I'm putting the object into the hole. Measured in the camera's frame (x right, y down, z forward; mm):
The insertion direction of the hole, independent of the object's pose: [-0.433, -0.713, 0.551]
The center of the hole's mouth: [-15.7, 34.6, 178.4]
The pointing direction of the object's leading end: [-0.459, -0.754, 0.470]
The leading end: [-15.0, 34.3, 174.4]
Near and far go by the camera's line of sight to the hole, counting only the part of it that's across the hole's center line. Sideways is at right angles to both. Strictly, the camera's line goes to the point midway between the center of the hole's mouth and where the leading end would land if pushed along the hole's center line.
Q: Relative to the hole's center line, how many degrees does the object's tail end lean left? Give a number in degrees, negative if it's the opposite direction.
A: -1
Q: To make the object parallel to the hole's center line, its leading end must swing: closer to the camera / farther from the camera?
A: Farther
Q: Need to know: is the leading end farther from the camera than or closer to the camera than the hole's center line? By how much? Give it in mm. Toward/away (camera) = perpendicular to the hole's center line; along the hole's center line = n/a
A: Closer, 3 mm
